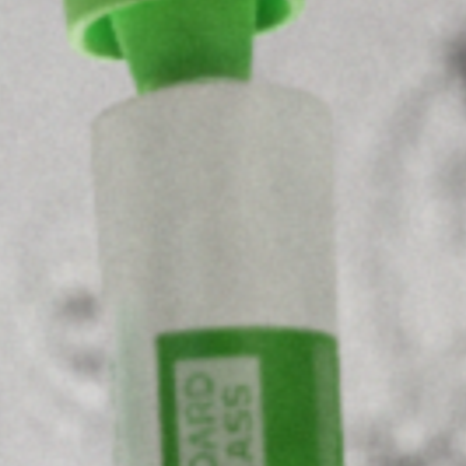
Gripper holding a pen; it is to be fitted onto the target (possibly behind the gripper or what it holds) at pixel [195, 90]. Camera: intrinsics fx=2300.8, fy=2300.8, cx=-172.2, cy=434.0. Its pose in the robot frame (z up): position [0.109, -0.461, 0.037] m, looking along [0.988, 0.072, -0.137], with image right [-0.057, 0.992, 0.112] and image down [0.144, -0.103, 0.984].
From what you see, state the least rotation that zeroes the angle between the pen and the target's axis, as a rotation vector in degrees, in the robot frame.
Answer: [-5, 1, 0]
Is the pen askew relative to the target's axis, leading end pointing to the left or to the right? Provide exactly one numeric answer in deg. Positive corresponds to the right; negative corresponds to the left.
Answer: 5
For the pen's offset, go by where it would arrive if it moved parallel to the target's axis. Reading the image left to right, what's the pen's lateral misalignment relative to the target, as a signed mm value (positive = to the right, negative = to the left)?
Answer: +0.8 mm
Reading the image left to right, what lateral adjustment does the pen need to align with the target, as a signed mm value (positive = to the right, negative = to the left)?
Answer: -0.8 mm
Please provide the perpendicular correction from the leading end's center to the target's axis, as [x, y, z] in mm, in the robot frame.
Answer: [2.8, -0.1, 0.0]
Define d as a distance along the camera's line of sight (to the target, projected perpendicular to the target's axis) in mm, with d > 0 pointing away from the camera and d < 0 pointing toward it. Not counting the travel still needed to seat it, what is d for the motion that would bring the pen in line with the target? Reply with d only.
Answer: 2.7
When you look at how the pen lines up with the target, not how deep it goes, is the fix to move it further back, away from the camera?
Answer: Yes
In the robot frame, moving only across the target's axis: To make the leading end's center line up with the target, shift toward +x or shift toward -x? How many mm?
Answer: +x, 2.8 mm
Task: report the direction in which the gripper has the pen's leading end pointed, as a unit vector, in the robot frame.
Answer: [0.01, 0.09, -1.00]
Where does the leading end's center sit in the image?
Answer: (209, 115)
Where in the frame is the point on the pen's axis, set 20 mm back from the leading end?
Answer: (222, 371)
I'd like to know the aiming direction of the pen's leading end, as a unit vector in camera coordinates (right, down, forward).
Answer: [-0.02, -0.99, 0.15]
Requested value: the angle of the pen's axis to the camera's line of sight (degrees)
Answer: 74°
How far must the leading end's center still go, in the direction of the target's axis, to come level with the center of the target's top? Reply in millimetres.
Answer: 2.8 mm
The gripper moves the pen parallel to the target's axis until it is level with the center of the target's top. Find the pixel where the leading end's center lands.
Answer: (204, 80)
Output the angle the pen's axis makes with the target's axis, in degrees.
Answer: 5°
